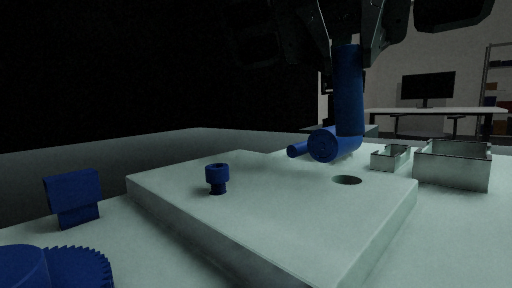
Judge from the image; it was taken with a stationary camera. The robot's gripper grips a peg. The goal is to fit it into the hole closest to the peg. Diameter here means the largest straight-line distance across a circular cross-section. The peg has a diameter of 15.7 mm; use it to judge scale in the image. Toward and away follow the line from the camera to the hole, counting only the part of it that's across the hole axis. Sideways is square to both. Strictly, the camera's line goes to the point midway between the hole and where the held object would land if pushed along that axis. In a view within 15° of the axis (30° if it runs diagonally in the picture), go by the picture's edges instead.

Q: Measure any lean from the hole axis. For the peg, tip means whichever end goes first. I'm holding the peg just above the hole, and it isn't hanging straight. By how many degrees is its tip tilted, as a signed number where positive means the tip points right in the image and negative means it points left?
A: 5°

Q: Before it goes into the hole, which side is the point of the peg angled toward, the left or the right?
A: It's angled toward the right.

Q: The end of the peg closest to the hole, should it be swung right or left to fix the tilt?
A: It should be swung left.

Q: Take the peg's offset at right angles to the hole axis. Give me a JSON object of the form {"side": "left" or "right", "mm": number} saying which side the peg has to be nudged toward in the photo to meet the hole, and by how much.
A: {"side": "left", "mm": 1.6}

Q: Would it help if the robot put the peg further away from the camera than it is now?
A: No

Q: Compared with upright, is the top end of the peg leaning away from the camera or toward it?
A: away

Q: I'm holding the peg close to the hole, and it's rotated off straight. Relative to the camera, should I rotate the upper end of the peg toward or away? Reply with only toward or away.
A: toward

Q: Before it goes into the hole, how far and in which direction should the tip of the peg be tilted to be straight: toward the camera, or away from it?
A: 4° away from the camera
